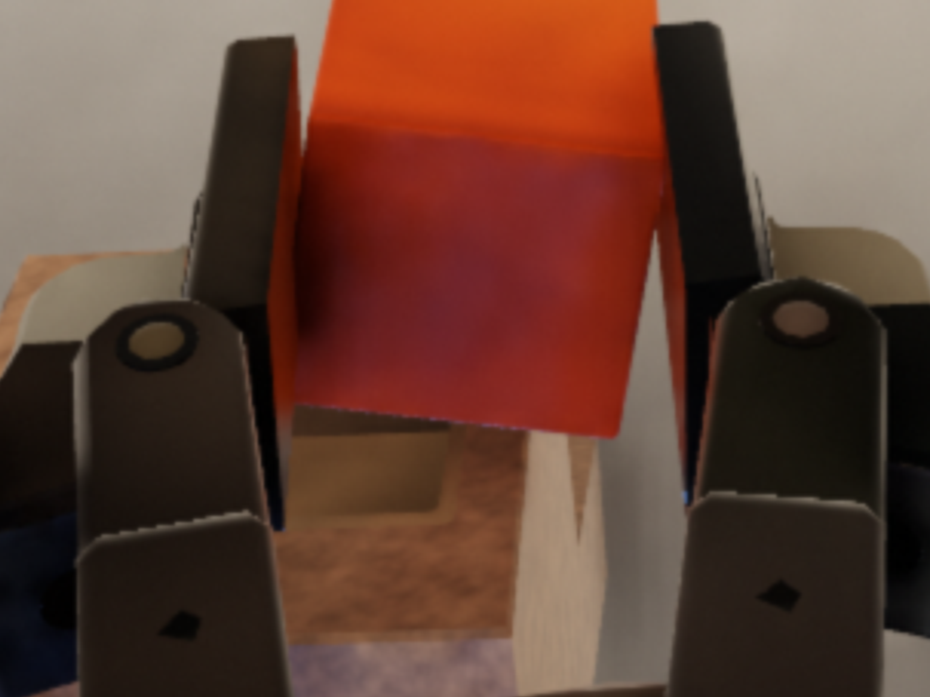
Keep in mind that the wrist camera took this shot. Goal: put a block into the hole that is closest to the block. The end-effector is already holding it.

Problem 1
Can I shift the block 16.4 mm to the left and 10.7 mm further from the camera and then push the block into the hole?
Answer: No. Tilt the block's rear end 12° to the left and 3° further from the camera, pivoting on its leading end. Turn it 2° clockwise, as seen from its rear end. Then make that move, and slide it straight in.

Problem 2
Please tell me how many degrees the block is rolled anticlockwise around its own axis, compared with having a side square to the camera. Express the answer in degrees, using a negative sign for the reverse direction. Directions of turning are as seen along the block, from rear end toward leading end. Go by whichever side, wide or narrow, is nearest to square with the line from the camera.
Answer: 2

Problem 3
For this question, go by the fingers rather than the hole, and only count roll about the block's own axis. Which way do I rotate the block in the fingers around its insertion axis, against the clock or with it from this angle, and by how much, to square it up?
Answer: Against the clock, 3°
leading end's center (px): (455, 314)
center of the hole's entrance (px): (291, 399)
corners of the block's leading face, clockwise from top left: (312, 198), (613, 234), (619, 446), (274, 406)
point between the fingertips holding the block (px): (476, 126)
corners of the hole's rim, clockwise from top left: (164, 302), (469, 289), (438, 512), (89, 524)
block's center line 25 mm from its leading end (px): (489, 80)
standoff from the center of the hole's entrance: 14.3 mm
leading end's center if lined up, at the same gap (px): (273, 275)
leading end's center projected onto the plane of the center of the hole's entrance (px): (470, 442)
